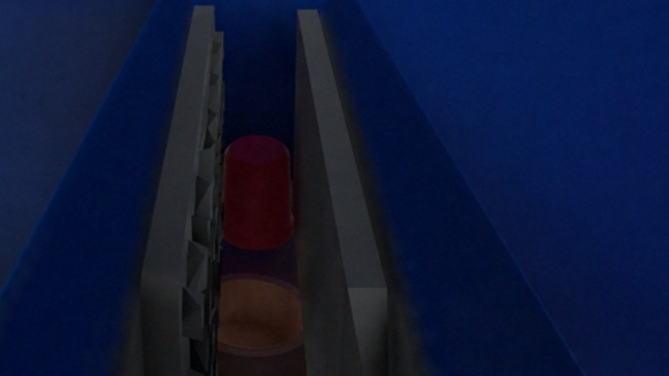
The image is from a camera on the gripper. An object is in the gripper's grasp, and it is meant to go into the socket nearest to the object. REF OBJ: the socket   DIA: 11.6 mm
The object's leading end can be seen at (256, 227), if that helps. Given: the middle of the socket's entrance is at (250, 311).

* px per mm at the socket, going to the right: 9.6
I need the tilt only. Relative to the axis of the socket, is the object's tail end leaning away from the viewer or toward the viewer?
toward
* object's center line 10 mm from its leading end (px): (257, 149)
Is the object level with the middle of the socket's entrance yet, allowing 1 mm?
no
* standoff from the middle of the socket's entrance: 5.4 mm
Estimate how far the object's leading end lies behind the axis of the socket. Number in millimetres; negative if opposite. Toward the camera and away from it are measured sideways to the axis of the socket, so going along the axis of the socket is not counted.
7.9
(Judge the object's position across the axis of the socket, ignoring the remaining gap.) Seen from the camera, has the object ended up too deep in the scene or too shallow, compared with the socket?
Too deep
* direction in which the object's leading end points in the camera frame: [0.00, 0.89, 0.45]
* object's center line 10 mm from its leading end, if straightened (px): (262, 145)
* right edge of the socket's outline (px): (306, 317)
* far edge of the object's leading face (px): (257, 205)
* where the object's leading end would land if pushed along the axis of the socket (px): (252, 268)
